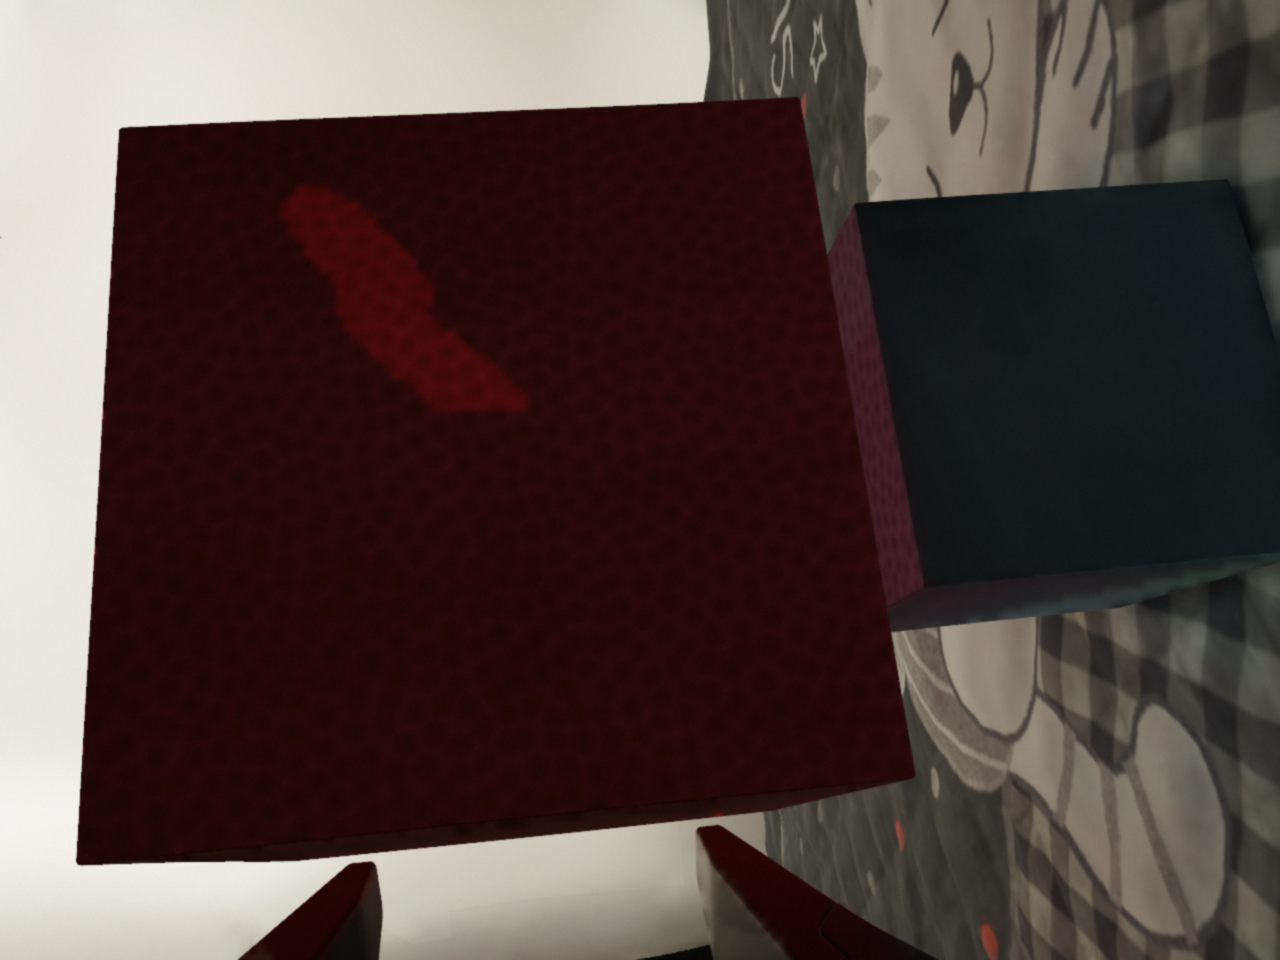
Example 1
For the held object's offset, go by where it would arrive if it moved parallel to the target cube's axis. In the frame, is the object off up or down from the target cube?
down
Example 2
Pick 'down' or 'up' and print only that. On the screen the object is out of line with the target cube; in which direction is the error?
down
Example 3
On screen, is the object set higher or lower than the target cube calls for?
lower
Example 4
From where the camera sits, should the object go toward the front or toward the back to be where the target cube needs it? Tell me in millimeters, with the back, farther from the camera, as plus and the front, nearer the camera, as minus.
-11.9 mm
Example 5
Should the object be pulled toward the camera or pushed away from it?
pulled
